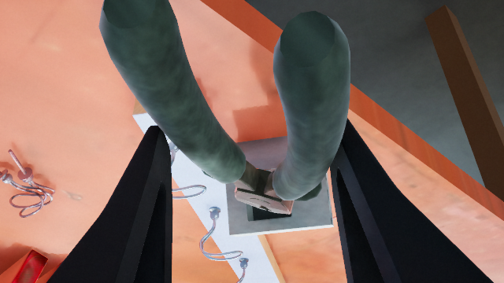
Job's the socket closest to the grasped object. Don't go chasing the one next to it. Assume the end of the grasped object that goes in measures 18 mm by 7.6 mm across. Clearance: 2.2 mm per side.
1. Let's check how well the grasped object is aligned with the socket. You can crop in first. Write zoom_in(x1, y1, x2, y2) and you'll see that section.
zoom_in(210, 140, 320, 250)
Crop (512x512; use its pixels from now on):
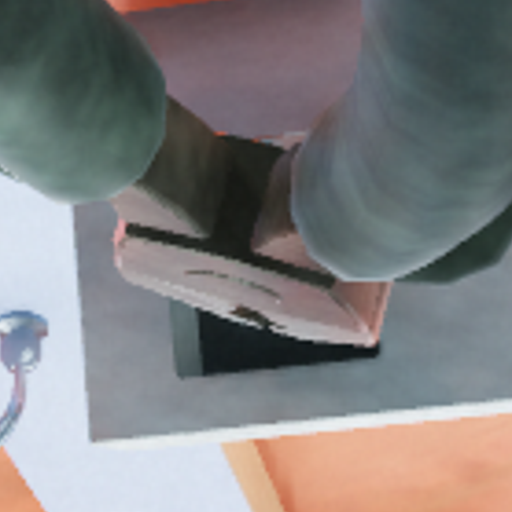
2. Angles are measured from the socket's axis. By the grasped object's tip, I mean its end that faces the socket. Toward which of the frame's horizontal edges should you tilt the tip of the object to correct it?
Toward the top edge
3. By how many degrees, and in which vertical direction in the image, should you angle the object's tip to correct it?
4° up
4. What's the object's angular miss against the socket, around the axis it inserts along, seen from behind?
21 degrees clockwise
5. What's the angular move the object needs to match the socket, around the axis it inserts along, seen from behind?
21 degrees counterclockwise
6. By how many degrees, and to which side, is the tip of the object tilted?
7° to the left
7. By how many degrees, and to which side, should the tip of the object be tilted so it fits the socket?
7° to the right
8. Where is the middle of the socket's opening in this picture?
(272, 312)
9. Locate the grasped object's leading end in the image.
(273, 310)
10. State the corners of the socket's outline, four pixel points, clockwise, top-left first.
(166, 269), (369, 245), (382, 357), (175, 379)
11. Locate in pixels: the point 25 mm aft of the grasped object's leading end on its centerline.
(262, 267)
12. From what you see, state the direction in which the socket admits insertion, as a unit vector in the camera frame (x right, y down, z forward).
[0.20, 0.23, 0.95]
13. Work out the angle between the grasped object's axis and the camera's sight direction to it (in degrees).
10
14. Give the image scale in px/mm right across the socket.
9.2
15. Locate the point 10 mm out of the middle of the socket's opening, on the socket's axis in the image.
(256, 303)
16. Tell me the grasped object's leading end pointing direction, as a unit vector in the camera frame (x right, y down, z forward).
[0.08, 0.30, 0.95]
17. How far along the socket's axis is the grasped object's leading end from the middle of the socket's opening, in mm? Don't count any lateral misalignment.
Unclear from nearly end-on: probably 0 to 14 mm. A side view would help.
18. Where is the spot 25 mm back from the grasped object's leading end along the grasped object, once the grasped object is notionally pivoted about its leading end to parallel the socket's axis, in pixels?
(232, 285)
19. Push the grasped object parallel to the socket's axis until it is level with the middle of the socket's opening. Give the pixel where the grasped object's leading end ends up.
(276, 311)
